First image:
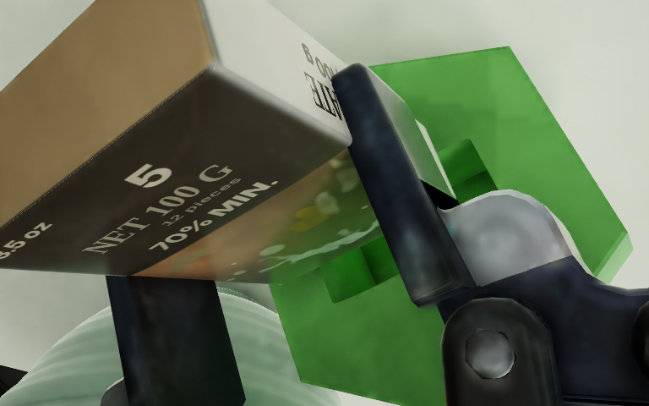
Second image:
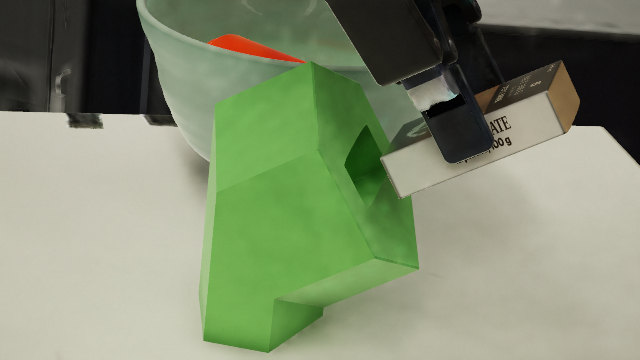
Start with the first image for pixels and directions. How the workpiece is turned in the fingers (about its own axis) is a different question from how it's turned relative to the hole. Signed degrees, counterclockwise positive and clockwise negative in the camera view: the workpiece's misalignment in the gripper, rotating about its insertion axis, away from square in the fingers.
-1.7°

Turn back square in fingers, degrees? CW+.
-1.7°

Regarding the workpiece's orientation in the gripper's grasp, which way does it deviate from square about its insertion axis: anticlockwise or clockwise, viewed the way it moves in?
Clockwise

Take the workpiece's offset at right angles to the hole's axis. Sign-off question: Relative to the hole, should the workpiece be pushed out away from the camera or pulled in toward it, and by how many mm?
In toward the camera, 7.6 mm

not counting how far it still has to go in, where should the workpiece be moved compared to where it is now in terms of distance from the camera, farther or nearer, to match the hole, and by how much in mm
nearer, 7.6 mm

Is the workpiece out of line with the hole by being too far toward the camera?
No

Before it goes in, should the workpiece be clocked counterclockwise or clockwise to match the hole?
counterclockwise

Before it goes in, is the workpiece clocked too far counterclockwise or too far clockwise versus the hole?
clockwise

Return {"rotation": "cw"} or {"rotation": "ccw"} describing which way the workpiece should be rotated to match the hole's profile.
{"rotation": "ccw"}
